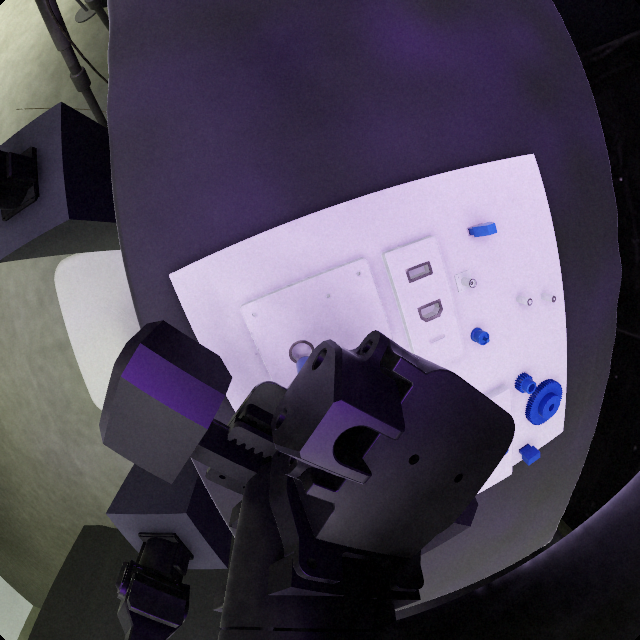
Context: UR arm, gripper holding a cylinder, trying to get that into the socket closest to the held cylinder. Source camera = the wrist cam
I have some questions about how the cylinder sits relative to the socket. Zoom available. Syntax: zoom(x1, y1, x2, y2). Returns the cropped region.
zoom(250, 320, 350, 420)
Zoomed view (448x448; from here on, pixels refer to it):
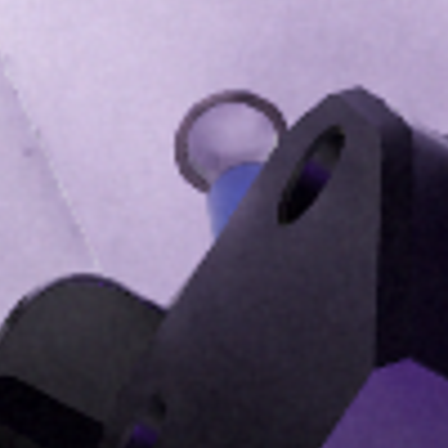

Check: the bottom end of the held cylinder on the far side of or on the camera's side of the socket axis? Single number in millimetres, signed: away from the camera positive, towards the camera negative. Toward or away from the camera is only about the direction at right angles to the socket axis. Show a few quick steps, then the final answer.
Leading end at [251, 204], socket at [232, 147]
Gap along the axis ≈ 19.7 mm
Pushed straight in, it lands at [244, 164]
Its miss has a component of 19.3 px away from the camera
Scale that way ≈ 5.02 px/mm
Offset = 19.3 / 5.02 = 3.8 mm
Answer: 3.8

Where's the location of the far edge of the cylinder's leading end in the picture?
[258, 246]

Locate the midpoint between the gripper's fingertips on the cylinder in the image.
[275, 269]
